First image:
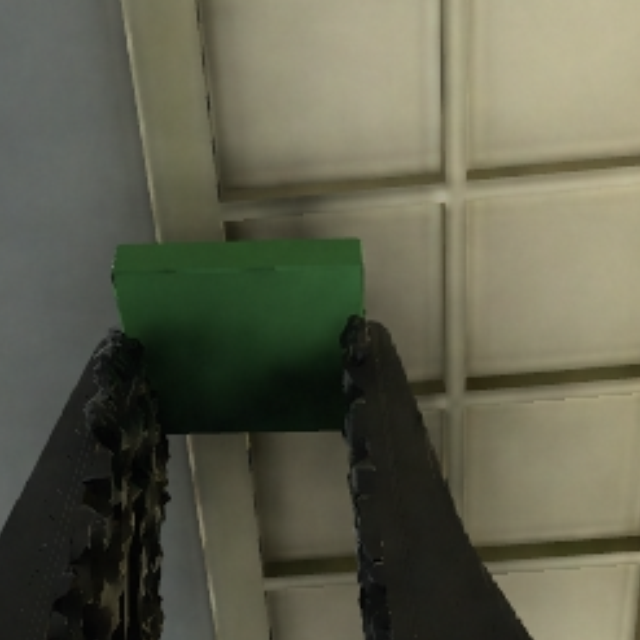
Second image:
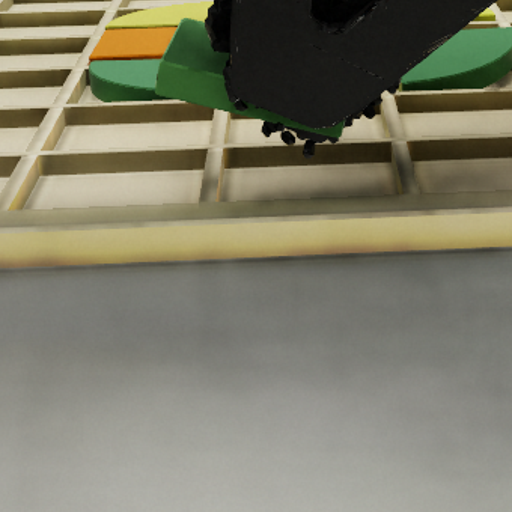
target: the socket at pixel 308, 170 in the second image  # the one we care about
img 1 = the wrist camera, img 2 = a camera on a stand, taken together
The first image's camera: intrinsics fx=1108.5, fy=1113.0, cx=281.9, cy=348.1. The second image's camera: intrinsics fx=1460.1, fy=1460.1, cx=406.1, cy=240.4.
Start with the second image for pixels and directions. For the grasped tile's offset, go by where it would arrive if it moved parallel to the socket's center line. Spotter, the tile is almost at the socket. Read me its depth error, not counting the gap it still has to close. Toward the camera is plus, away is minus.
+10.4 mm
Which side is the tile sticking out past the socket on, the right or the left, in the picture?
left
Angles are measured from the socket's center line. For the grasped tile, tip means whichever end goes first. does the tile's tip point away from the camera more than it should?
yes
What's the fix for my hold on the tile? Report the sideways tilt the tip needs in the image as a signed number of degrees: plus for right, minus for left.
16°
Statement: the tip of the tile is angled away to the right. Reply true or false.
false
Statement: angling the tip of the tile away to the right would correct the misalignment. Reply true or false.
true
